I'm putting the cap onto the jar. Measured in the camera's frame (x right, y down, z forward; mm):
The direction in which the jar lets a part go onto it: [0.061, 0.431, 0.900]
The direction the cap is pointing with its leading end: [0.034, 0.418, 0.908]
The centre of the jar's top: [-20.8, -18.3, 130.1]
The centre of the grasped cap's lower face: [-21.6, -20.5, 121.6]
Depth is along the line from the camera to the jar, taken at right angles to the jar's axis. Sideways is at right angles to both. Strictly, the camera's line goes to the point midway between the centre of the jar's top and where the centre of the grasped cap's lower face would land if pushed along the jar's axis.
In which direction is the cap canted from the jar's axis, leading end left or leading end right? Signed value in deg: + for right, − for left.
-1
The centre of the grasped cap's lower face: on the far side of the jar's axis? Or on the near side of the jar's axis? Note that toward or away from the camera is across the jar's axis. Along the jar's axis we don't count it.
Near side
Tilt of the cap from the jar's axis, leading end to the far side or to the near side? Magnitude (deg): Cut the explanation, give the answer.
Far side, 1°
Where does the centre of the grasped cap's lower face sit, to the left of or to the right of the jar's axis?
Left
